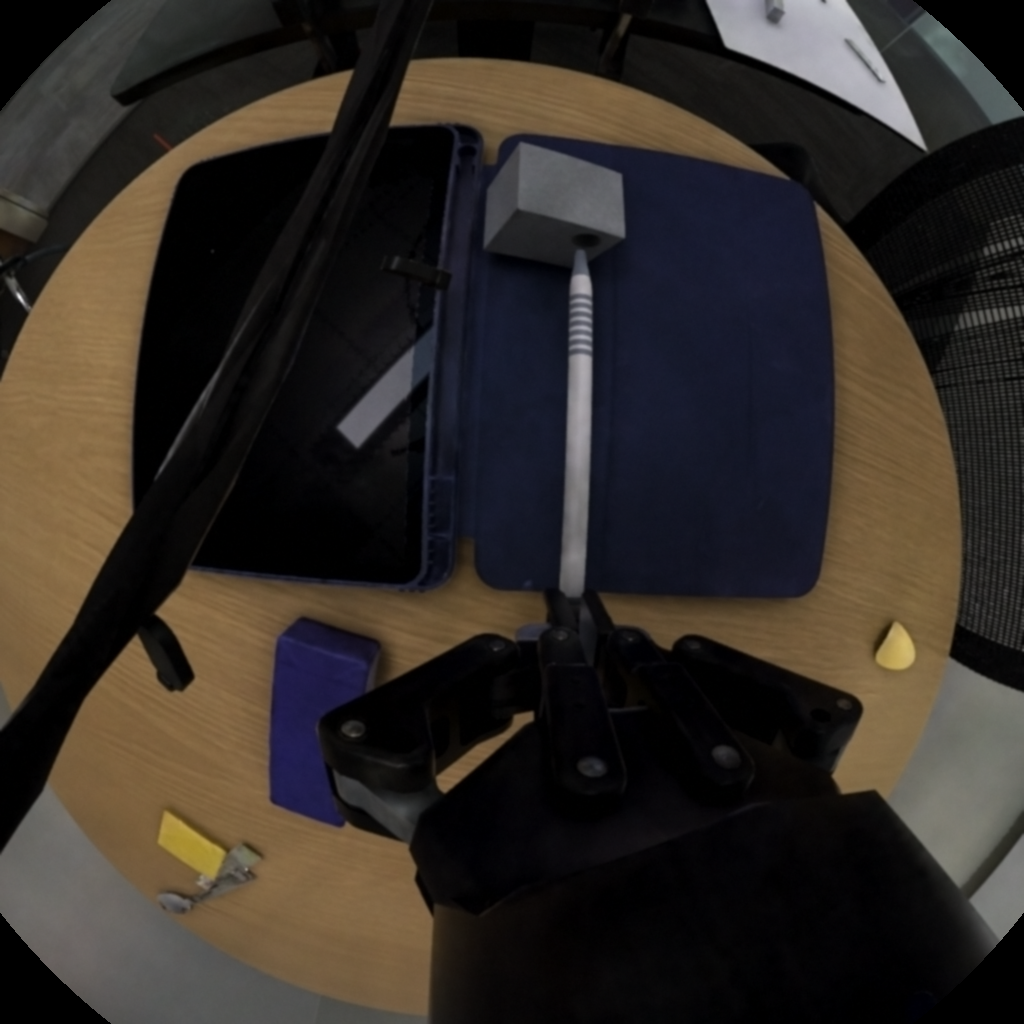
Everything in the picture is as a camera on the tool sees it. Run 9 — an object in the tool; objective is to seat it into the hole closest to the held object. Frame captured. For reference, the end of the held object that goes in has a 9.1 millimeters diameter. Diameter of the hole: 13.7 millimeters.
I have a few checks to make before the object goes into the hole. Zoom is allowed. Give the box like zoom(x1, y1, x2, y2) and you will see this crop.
zoom(510, 190, 630, 310)
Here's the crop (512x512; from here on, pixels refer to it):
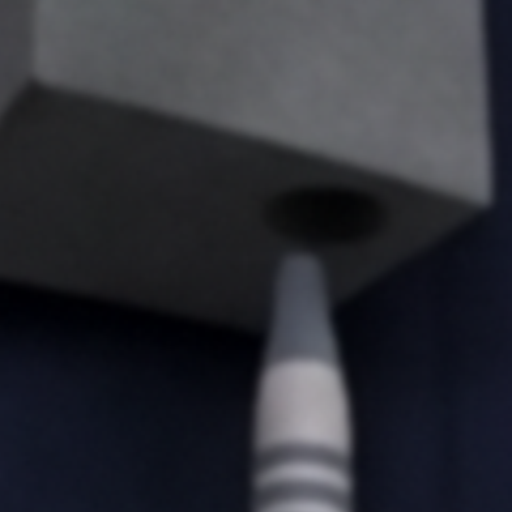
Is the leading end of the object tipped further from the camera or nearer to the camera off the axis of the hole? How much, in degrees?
8 degrees further
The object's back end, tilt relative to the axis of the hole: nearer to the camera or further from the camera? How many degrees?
8 degrees nearer
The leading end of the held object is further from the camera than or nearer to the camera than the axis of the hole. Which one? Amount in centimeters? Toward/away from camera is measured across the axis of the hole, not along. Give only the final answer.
0.46 cm nearer
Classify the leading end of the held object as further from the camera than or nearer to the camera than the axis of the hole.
Nearer
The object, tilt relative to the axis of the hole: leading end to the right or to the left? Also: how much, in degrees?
0 degrees
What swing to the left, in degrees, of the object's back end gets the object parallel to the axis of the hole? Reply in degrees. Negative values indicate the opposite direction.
0
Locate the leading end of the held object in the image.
[300, 260]
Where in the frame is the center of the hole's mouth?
[326, 216]
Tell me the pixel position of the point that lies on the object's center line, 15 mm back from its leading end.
[301, 383]
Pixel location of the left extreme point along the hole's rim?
[258, 215]
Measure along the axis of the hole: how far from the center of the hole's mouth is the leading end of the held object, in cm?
0.76 cm
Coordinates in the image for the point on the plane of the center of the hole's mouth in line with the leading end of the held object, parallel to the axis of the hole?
[300, 195]
